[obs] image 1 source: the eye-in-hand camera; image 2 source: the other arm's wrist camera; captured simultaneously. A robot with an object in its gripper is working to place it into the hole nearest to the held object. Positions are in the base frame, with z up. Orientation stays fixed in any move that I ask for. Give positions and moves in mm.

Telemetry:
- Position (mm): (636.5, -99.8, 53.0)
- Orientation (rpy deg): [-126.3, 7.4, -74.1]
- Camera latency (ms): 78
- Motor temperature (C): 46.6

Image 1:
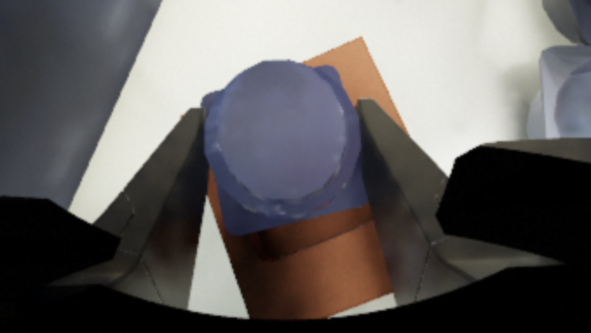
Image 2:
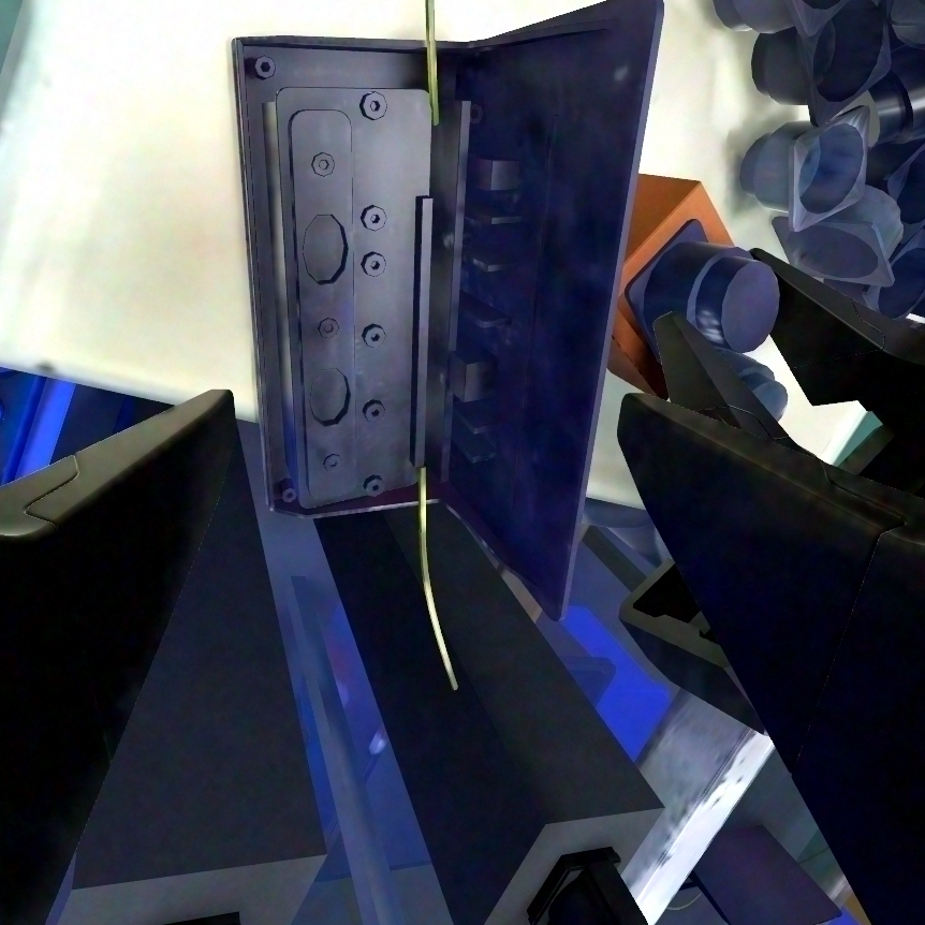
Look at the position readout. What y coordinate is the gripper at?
-99.8
